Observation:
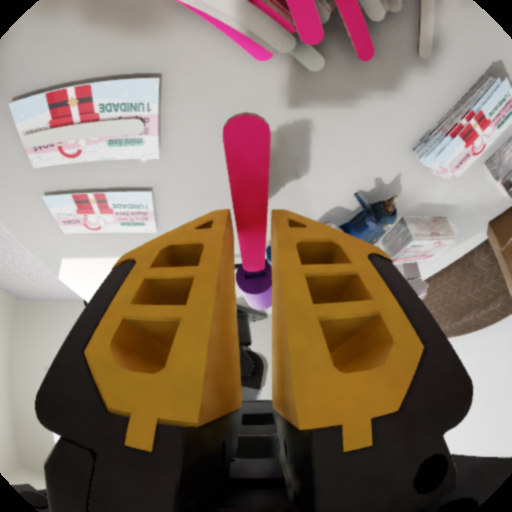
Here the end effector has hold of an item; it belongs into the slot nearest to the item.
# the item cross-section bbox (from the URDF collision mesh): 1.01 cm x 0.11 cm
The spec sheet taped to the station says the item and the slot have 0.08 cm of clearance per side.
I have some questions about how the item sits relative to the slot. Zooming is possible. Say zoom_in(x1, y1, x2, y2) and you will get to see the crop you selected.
zoom_in(210, 210, 310, 310)
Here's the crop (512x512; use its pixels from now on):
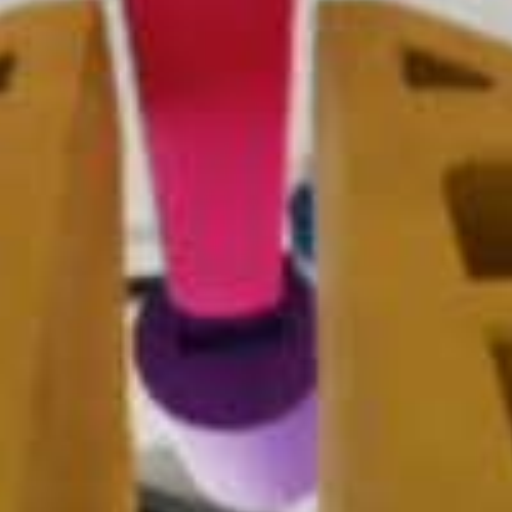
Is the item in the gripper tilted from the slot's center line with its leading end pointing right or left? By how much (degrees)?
Left, 5.0 deg
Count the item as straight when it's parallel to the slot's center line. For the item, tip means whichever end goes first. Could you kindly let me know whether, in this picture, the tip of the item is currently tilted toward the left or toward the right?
The tip is tilted toward the left.
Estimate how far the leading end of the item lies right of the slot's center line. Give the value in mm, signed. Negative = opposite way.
+0.4
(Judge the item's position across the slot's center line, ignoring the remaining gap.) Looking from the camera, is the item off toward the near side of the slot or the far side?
Near side
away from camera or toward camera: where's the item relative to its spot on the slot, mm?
toward camera, 1.9 mm
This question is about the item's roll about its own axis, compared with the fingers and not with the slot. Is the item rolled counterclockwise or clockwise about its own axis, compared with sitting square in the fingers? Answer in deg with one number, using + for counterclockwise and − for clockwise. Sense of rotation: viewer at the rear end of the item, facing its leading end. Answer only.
+0.6
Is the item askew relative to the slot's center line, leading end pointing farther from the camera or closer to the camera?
Farther
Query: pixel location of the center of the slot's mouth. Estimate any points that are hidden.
(229, 336)
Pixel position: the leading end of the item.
(225, 311)
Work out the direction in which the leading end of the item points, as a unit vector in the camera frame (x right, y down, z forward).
[0.01, 0.43, 0.90]
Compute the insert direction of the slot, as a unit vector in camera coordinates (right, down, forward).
[0.11, 0.44, 0.89]
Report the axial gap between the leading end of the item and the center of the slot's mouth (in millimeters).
10.9 mm
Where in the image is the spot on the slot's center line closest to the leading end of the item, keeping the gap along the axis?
(216, 295)
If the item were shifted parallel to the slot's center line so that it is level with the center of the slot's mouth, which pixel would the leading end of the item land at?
(237, 350)
